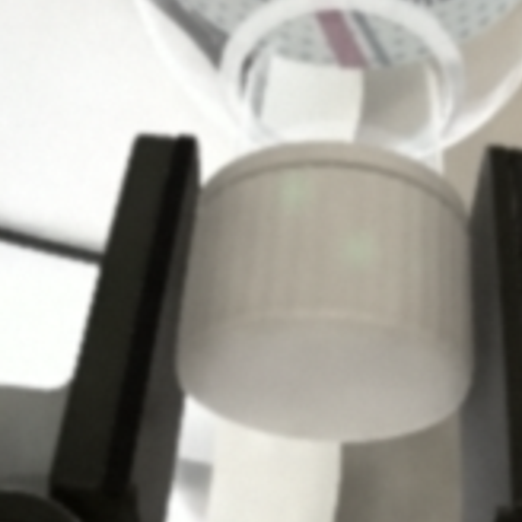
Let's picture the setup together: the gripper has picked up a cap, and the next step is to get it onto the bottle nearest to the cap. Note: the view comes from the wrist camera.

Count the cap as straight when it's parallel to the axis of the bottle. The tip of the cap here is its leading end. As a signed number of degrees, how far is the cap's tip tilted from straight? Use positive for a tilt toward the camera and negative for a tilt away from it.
+5.0°

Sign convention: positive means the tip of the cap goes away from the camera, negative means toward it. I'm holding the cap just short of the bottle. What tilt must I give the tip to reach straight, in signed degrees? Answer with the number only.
5.0
